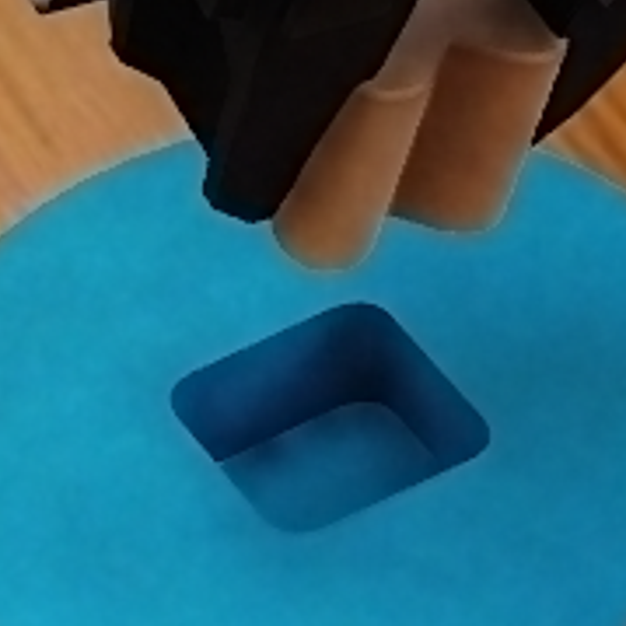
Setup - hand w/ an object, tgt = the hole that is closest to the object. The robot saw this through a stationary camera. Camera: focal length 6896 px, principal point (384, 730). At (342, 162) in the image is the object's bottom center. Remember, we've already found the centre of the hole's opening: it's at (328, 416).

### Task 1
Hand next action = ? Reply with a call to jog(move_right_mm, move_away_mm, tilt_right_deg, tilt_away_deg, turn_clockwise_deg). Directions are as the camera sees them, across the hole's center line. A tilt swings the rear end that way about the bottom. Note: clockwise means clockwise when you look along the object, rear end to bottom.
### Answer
jog(-3.0, 2.1, -17, 1, 2)
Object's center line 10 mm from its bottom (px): (367, 91)
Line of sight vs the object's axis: 47.6°
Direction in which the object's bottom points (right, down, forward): [-0.25, 0.64, 0.73]
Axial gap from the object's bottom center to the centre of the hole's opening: 38.5 mm
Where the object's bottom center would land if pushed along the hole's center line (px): (358, 428)
